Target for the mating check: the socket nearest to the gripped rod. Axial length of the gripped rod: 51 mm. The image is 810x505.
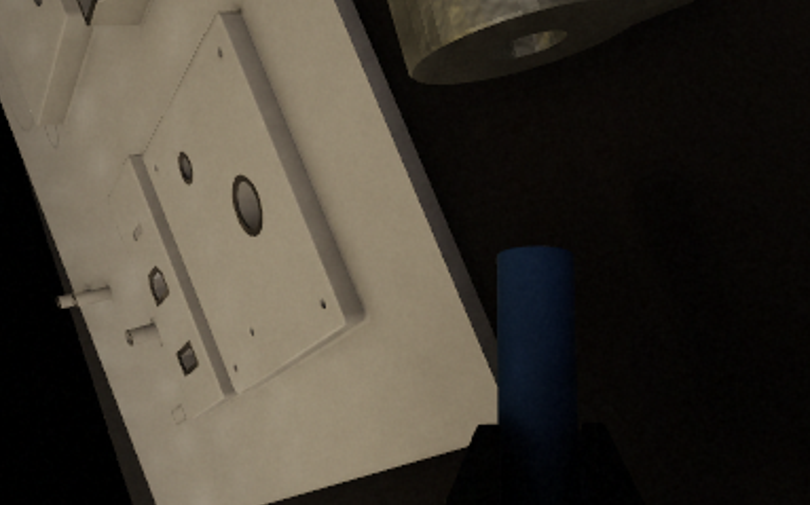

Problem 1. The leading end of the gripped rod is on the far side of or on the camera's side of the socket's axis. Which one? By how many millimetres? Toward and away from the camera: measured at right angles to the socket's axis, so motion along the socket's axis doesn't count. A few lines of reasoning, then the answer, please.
Leading end at x=535, y=249, socket at x=527, y=45
Gap along the axis ≈ 36.6 mm
Pushed straight in, it lands at x=481, y=58
Its miss has a component of 0.7 px towards the camera
Scale that way ≈ 1.2 px/mm
Offset = 0.7 / 1.2 = 0.6 mm
Answer: camera's side, 0.6 mm
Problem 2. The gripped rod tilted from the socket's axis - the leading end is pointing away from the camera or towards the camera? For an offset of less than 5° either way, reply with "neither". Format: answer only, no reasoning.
away
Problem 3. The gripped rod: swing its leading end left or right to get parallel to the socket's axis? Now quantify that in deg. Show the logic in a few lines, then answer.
Leading end at x=535, y=249
30 mm back along its center line: x=538, y=411
If it were straight, that would be at x=577, y=400
The difference has a component of 38.2 px left
At about 5.38 px/mm, that's 38.2 / 5.38 = 7.1 mm
Its rear end leans asin(7.1 / 30) = 14° that way, so its leading end points right
Answer: left, 14°
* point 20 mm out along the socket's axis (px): x=556, y=151
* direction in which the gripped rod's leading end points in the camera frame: [-0.02, -0.98, 0.20]
